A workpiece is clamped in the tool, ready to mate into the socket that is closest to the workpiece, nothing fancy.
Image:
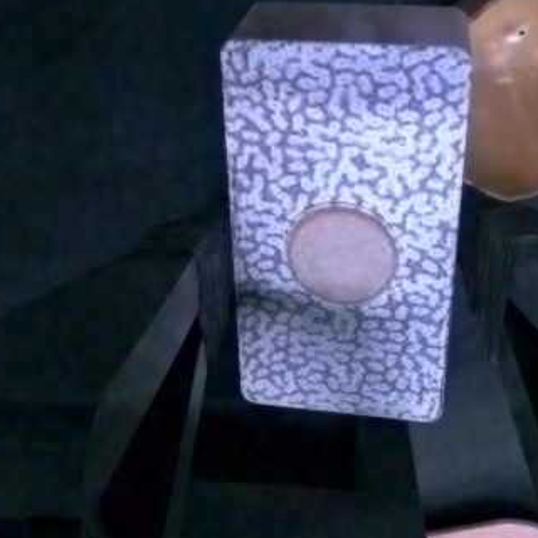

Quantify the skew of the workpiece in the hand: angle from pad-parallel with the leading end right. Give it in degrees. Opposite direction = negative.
0
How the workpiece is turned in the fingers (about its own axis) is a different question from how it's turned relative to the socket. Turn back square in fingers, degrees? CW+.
-8°
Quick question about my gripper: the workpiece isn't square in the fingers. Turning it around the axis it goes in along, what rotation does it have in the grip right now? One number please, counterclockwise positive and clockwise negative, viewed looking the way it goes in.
-8°
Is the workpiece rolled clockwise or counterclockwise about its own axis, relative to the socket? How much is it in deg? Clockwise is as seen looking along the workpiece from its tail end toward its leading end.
clockwise, 9°
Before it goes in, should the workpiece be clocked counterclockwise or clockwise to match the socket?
counterclockwise
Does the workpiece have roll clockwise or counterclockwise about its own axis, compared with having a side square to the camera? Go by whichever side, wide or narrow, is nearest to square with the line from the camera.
clockwise
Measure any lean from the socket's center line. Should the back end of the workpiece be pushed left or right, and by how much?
Right, 6°
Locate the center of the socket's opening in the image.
(274,440)
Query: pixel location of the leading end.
(344,375)
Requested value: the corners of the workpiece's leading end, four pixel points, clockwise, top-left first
(263,332), (438,349), (439,425), (242,404)
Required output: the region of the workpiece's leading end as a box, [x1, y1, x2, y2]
[242, 332, 439, 425]
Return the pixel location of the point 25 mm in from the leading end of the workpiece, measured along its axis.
(347,268)
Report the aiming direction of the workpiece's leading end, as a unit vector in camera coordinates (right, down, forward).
[0.02, 0.88, 0.47]
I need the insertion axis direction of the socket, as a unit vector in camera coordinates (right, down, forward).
[-0.07, 0.87, 0.49]
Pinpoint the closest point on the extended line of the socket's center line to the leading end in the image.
(282,367)
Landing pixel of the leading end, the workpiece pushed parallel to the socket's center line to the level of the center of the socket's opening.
(333,448)
